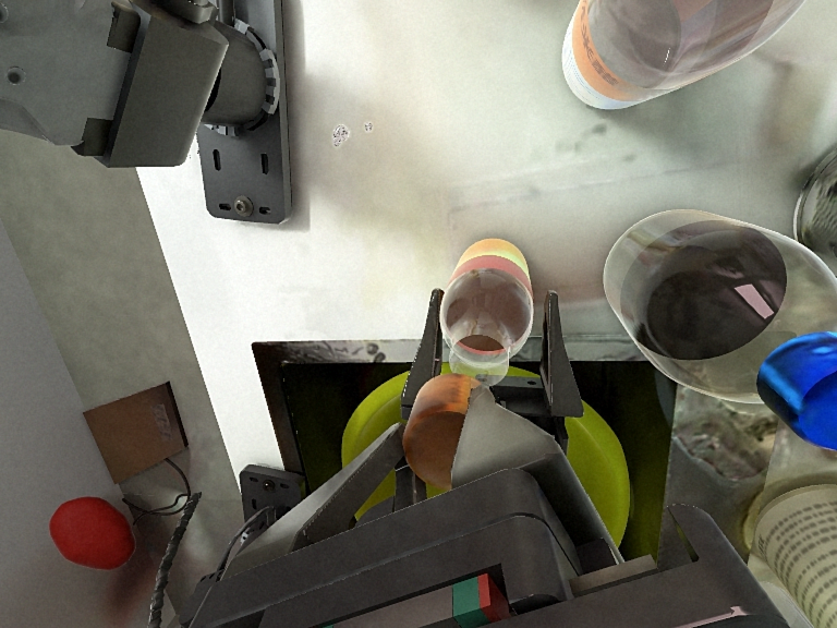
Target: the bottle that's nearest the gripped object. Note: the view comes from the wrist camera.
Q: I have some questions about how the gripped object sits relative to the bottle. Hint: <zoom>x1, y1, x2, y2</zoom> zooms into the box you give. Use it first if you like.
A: <zoom>330, 250, 570, 490</zoom>
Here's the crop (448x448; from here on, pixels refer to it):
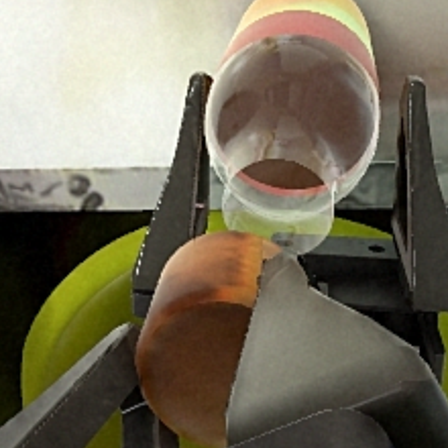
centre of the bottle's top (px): (277, 209)
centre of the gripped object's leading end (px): (232, 302)
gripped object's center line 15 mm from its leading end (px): (227, 337)
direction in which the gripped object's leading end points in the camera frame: [0.14, -0.23, 0.96]
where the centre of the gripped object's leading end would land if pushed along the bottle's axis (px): (244, 242)
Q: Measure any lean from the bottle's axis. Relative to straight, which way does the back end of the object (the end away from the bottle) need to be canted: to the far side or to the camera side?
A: Far side
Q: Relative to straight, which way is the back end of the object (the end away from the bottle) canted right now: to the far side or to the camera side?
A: Camera side
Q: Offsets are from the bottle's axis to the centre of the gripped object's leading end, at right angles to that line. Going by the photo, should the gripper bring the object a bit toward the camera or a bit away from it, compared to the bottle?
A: A bit toward the camera, 10 mm.
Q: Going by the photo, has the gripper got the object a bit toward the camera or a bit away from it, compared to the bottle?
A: A bit away from the camera, 10 mm.
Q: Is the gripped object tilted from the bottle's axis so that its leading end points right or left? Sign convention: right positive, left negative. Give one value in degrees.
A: -2
